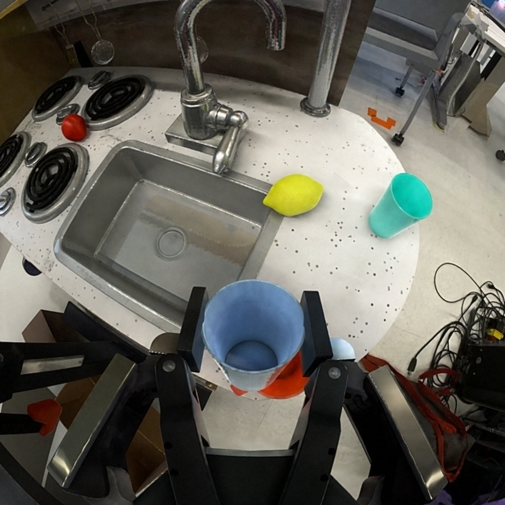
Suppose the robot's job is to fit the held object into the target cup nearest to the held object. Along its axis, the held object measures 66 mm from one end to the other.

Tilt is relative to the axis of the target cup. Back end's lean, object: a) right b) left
a

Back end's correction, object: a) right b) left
b

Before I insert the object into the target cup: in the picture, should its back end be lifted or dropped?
Dropped

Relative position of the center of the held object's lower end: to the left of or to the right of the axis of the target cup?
left

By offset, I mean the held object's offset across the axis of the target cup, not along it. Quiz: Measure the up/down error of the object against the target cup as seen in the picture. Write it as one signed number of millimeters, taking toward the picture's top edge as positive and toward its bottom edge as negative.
+3 mm

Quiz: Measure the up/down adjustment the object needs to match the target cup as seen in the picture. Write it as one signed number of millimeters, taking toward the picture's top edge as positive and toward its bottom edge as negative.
-3 mm

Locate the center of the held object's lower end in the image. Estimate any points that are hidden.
[251, 365]

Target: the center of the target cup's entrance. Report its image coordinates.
[281, 363]

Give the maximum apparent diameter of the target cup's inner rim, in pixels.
70

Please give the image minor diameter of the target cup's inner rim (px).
66

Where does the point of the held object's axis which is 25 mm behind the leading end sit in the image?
[251, 352]

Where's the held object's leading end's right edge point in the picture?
[279, 365]

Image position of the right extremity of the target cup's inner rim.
[316, 362]

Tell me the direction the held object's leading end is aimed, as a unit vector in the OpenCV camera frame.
[-0.02, 0.68, 0.73]

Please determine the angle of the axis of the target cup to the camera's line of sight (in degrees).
10

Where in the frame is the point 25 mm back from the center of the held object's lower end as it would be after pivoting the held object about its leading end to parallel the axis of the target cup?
[250, 371]

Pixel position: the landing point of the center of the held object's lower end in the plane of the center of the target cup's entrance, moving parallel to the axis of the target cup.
[251, 360]

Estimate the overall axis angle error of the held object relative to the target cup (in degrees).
26
